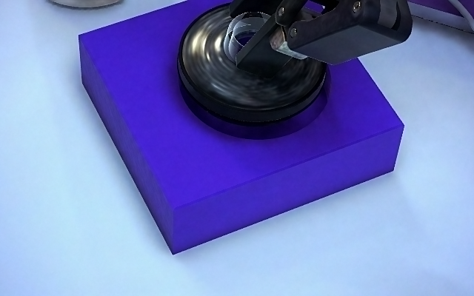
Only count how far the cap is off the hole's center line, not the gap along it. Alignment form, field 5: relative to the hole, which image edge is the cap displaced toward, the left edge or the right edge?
Left edge
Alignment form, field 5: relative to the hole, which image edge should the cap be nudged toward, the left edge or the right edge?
Right edge
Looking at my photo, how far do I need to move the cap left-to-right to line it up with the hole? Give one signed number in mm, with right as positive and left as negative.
+3 mm
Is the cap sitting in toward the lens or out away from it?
in
